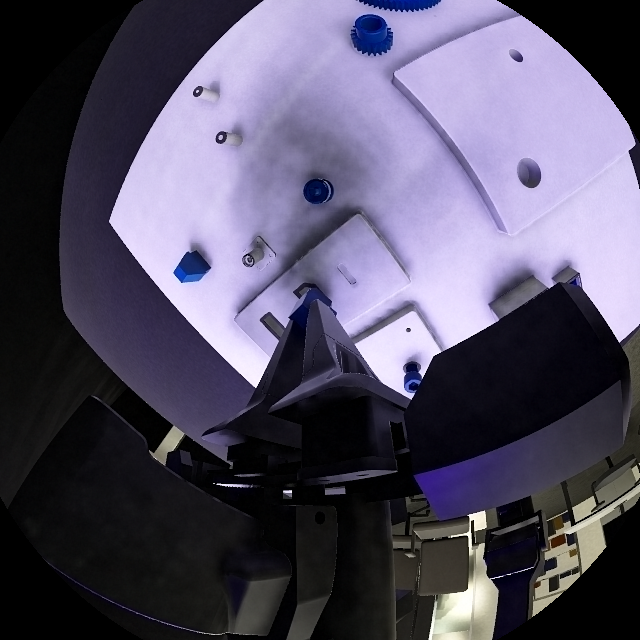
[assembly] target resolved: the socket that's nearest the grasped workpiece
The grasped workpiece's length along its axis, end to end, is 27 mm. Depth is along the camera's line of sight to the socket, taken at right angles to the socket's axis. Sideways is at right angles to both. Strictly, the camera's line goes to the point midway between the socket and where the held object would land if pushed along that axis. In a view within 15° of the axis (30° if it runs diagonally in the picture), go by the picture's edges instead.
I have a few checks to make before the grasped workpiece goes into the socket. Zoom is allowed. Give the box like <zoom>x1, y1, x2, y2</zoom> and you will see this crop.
<zoom>260, 250, 360, 350</zoom>
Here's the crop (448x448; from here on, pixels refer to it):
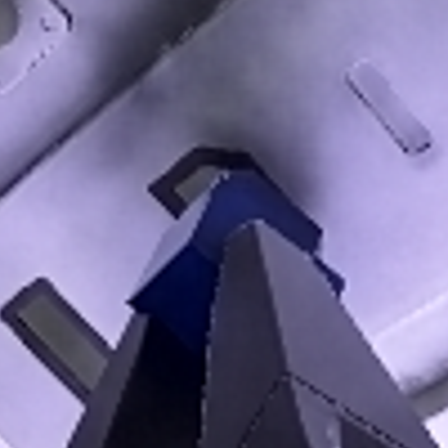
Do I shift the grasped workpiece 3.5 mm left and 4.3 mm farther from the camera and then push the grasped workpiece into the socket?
No. Tilt the grasped workpiece's rear end 3° left and 3° closer to the camera, pivoting on its leading end. Then make that move, and guide it straight in.
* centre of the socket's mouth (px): (238, 220)
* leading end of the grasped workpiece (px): (269, 217)
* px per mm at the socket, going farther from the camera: 6.3
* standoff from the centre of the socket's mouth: 2.9 mm
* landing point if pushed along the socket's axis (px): (273, 208)
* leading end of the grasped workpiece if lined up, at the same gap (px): (233, 229)
